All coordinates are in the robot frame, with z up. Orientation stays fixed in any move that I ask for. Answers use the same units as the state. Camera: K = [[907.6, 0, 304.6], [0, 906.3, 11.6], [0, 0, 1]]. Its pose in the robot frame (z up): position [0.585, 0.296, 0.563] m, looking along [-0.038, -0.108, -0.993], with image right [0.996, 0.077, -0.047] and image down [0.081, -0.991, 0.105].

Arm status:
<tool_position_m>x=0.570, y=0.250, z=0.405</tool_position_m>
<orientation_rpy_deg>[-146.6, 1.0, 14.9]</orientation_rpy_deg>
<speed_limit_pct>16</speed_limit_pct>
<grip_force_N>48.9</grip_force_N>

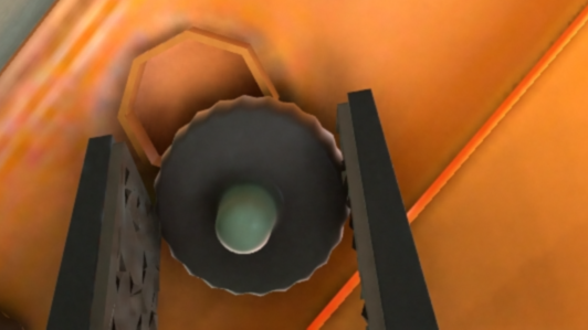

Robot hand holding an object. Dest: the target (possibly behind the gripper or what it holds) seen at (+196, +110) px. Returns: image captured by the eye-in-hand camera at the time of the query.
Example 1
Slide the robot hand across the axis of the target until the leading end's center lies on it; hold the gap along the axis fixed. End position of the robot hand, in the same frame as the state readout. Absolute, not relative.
x=0.558, y=0.263, z=0.405
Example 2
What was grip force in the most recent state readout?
48.9 N
